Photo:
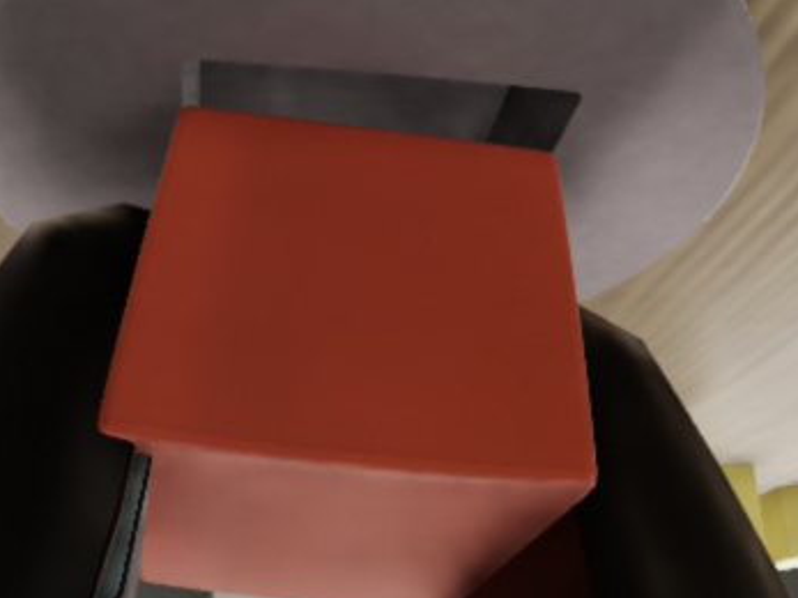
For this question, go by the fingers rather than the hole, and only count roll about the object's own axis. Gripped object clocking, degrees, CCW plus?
+6°
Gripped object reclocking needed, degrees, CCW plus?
-6°
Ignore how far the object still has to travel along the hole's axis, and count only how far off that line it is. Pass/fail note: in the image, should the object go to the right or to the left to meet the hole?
To the right
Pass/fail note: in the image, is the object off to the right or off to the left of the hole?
Off to the left
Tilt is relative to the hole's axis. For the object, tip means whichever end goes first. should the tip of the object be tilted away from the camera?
no
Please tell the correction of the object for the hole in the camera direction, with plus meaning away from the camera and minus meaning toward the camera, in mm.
-1.3 mm
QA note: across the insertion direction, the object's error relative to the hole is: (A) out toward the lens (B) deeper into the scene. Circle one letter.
B
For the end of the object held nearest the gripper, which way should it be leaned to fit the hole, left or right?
right
